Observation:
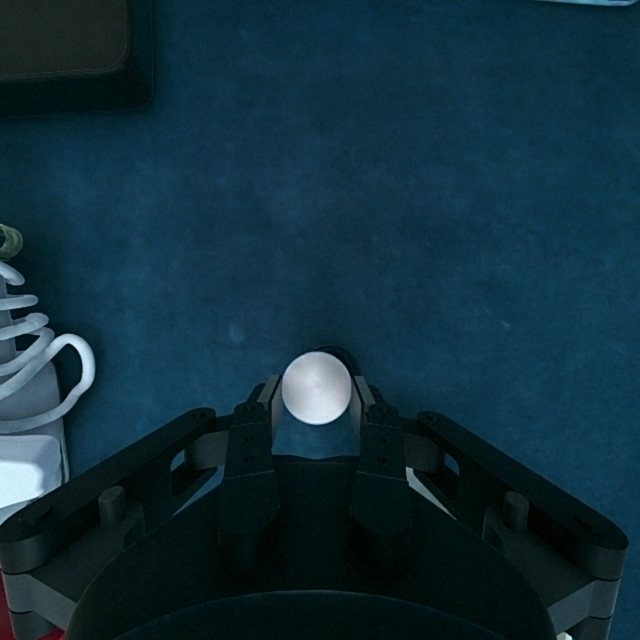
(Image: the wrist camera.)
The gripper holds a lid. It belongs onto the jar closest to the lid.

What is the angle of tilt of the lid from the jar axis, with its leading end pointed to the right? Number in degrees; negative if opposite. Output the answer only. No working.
-1
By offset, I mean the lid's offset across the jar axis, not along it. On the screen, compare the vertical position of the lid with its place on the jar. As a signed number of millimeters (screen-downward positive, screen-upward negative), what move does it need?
-3.0 mm
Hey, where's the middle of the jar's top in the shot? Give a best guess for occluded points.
(330, 379)
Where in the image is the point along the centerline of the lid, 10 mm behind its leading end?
(316, 387)
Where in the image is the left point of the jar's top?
(301, 379)
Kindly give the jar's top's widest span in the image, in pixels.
60 px
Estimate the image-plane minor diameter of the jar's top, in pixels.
58 px
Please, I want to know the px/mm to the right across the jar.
1.6
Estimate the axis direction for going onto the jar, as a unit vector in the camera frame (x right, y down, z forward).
[0.00, 0.08, 1.00]
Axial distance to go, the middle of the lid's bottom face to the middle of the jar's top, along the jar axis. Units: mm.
Hard to tell from nearly end-on: roughly 0 to 14 mm. A look from the side would settle it.
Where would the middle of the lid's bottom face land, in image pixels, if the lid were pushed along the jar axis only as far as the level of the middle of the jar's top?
(316, 383)
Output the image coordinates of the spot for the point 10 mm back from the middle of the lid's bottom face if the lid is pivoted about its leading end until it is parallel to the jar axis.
(316, 387)
